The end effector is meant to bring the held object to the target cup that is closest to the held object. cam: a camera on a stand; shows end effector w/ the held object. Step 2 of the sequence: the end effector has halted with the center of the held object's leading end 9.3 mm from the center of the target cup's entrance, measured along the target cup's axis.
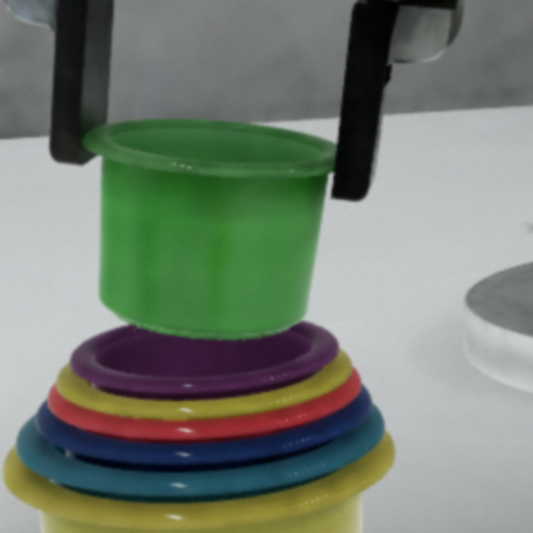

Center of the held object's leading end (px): (201, 312)
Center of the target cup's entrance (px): (202, 343)
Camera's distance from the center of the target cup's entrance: 37.3 cm
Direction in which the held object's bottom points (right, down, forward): [-0.06, 0.93, 0.36]
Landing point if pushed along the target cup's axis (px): (203, 354)

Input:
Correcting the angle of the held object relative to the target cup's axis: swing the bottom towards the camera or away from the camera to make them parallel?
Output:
Towards

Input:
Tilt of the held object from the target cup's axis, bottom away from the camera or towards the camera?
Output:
Away

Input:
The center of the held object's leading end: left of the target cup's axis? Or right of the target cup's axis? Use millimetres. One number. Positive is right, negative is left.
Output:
+0.1

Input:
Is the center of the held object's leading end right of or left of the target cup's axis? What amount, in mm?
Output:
Right, 0.1 mm

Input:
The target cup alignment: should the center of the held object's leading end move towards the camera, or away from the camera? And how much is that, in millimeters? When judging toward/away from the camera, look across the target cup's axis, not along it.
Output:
Away, 8.9 mm

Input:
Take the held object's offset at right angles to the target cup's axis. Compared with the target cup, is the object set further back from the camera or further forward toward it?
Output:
Further forward

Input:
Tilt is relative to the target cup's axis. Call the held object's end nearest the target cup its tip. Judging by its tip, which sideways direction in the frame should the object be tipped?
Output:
Right

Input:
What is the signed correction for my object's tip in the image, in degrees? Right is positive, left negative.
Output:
8°
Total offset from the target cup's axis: 8.9 mm
